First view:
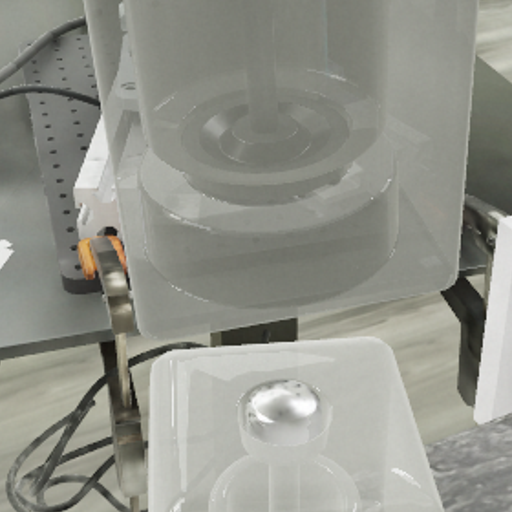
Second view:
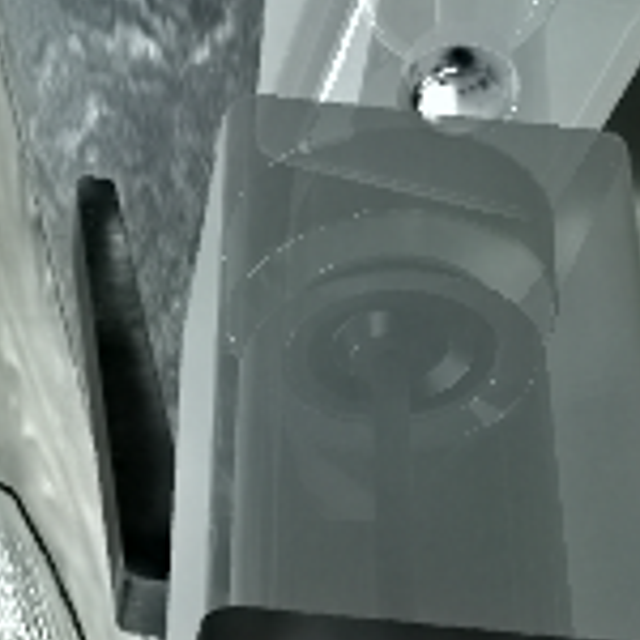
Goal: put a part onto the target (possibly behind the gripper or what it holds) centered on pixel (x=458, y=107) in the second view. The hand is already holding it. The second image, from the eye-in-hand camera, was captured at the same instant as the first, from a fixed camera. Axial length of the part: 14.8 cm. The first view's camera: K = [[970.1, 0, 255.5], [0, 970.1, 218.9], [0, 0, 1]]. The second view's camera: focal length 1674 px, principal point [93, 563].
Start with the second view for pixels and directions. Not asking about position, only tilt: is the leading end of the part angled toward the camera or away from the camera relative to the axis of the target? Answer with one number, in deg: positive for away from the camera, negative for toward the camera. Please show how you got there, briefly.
If it were straight, the part would be seen about 45° from end-on
It's seen about 48° from end-on
Its back end leans 48 - 45 = 3° away from the camera, so its leading end points toward the camera
So: -3
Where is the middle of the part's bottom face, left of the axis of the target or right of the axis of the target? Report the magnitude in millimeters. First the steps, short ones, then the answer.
Leading end at [386, 246], target at [458, 107]
Gap along the axis ≈ 28.2 mm
Pushed straight on, it lands at [390, 97]
Its miss has a component of 67.9 px left
Scale that way ≈ 7.52 px/mm
Offset = 67.9 / 7.52 = 9.0 mm
So: 9.0 mm left
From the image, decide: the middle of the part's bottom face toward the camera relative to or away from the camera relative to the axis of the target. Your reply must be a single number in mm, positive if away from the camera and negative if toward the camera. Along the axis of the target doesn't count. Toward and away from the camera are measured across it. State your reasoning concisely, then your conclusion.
The second view: leading end at [386, 246], target at [458, 107]
The first view: leading end at [270, 226], target at [283, 397]
Let g be the gap along the axis, d the offset away from the second view's camera, and s the offset to the right in the second view
s ≈ -9.0 mm
In the second view it looks 16.4 mm out along the axis: 0.65 g + 0.76 d + 0.02 s = 16.4
In the first view it looks 27.1 mm out along the axis: 0.74 g - 0.29 d - 0.6 s = 27.1
Solving: g = 28.4 mm, d = -2.4 mm
So: -2.4
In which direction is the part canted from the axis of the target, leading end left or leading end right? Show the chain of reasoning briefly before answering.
Leading end at [386, 246]
50 mm back along its center line: [396, 587]
If it were straight, that would be at [378, 573]
The difference has a component of 17.5 px right
At about 9.21 px/mm, that's 17.5 / 9.21 = 1.9 mm
Its back end leans asin(1.9 / 50) = 2° that way, so its leading end points left
So: Left
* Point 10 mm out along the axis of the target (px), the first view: [283, 351]
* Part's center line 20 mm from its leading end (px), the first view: [264, 117]
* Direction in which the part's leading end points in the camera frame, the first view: [0.06, 0.82, 0.57]
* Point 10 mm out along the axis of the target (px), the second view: [458, 158]
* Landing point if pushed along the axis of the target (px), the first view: [272, 362]
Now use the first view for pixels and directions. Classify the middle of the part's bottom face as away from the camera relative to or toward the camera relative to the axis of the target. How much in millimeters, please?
9.1 mm away
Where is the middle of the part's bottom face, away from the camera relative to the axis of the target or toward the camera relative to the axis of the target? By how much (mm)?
9.1 mm away
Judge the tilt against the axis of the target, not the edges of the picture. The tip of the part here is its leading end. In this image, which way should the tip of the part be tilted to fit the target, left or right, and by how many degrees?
Left, 2 degrees
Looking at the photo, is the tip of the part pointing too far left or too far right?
It's pointing too far right.
